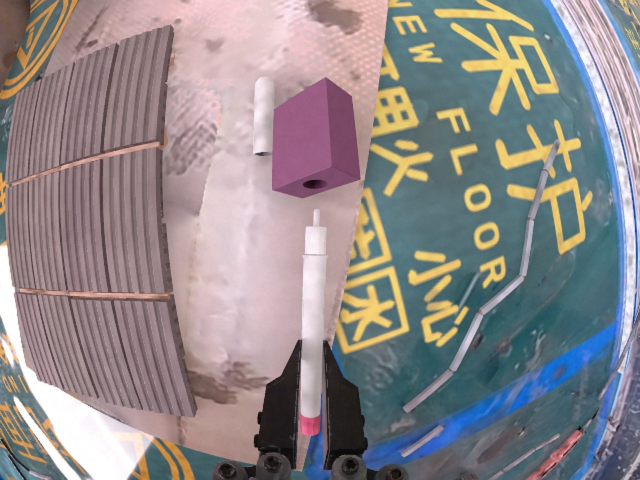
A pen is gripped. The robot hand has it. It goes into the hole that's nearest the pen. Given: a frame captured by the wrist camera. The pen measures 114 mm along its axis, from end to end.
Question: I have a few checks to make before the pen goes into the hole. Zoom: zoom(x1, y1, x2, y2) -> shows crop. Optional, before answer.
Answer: zoom(220, 130, 410, 320)
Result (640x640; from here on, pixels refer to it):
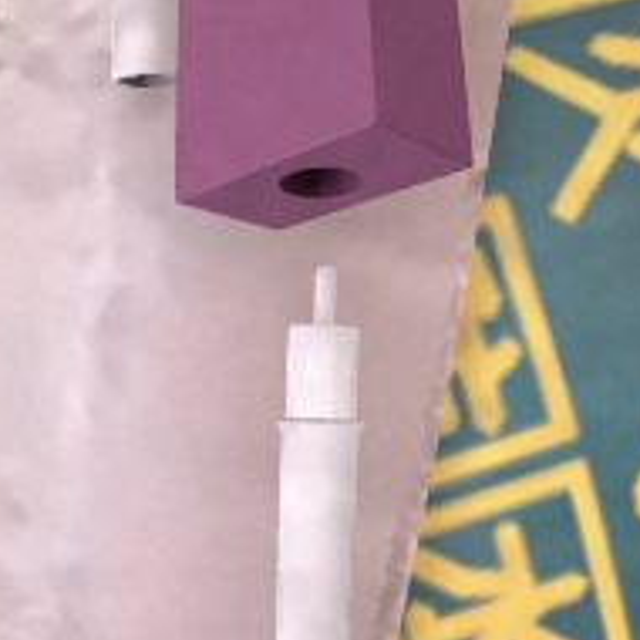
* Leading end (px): (326, 265)
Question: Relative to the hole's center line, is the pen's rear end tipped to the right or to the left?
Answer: Left
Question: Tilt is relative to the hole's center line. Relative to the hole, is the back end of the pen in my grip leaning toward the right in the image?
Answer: No
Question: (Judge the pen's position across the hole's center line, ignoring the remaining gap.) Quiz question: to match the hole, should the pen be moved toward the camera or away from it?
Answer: Away from it
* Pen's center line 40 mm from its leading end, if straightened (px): (338, 565)
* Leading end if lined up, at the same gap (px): (325, 277)
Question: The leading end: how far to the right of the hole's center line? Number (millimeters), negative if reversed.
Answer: 0.2
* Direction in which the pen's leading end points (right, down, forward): [0.03, -1.00, 0.02]
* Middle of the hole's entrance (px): (321, 183)
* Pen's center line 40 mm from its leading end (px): (316, 560)
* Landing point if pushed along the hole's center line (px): (322, 167)
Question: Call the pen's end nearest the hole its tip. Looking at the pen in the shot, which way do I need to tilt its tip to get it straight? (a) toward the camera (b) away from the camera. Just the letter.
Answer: b
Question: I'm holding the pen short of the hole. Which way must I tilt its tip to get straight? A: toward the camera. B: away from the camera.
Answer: B
